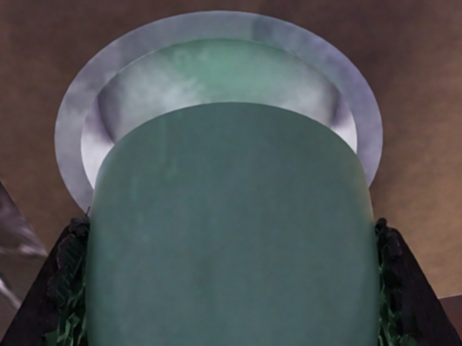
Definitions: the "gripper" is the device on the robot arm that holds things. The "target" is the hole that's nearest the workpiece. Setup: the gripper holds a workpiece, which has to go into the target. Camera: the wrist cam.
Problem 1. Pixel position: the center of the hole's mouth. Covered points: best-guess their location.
[219, 157]
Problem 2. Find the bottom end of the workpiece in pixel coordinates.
[230, 202]
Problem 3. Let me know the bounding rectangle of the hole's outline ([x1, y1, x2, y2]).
[81, 37, 356, 250]
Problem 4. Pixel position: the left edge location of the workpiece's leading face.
[96, 204]
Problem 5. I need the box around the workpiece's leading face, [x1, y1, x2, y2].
[94, 101, 366, 277]
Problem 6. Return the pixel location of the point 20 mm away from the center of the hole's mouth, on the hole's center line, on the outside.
[220, 221]
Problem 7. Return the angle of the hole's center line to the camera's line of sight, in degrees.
41
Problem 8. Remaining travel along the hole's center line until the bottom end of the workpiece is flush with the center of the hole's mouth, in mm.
11.1 mm
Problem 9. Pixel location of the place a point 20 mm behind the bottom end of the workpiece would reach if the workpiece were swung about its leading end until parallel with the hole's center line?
[233, 278]
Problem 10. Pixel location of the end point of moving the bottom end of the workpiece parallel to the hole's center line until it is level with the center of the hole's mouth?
[229, 169]
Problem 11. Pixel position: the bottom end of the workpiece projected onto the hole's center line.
[220, 191]
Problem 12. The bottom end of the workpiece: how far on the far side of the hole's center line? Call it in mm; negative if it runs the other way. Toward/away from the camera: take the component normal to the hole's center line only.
3.8
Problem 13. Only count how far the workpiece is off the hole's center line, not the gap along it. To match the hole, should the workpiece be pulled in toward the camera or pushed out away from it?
Pulled in
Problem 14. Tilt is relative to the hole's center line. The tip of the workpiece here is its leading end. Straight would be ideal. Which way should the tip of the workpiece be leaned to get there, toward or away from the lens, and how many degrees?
Away from the lens, 6°
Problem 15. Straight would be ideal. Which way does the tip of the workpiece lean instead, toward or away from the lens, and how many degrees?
Toward the lens, 6°
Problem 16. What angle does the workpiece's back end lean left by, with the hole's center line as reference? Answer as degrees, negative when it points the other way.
1
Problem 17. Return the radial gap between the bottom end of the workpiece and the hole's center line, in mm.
4.4
